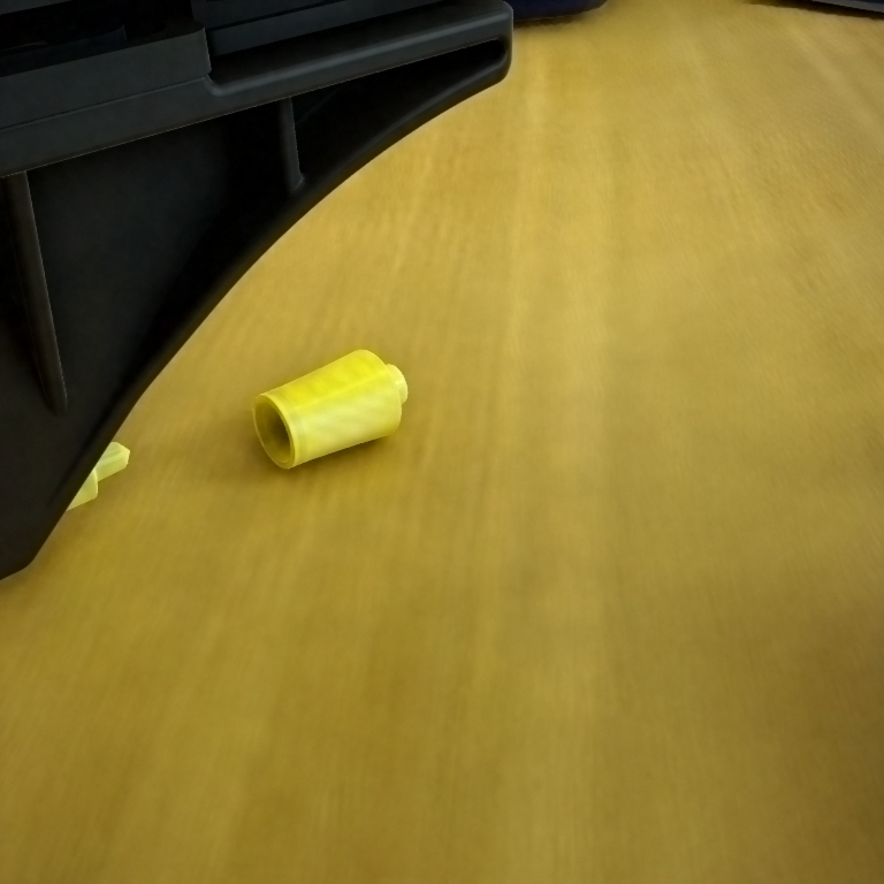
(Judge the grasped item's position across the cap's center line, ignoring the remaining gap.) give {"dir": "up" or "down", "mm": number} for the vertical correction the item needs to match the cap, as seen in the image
{"dir": "down", "mm": 7}
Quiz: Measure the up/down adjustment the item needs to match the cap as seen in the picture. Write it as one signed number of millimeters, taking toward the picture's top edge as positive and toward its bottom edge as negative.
-7 mm
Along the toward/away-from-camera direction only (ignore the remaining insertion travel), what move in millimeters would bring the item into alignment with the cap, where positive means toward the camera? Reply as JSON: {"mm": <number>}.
{"mm": 5}
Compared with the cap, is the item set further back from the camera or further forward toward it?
Further back
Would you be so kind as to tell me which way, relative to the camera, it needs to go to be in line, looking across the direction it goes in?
Toward the camera
